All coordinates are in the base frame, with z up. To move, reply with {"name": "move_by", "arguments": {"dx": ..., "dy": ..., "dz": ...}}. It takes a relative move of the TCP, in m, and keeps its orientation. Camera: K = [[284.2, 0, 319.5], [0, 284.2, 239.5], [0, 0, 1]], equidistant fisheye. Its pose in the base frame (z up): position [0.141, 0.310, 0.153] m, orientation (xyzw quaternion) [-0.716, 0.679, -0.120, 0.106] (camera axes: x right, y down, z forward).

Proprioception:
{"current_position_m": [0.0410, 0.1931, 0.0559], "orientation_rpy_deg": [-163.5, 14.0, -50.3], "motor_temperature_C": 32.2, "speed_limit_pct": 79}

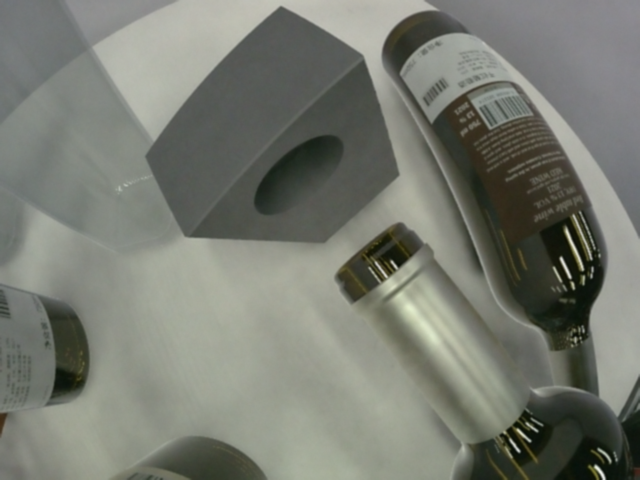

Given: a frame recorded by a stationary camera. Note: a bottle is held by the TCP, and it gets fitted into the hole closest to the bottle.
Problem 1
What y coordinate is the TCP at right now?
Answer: 0.1931 m
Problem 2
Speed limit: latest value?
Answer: 79%
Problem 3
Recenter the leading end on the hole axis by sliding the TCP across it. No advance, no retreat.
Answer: {"name": "move_by", "arguments": {"dx": -0.0032, "dy": 0.0038, "dz": 0.0111}}
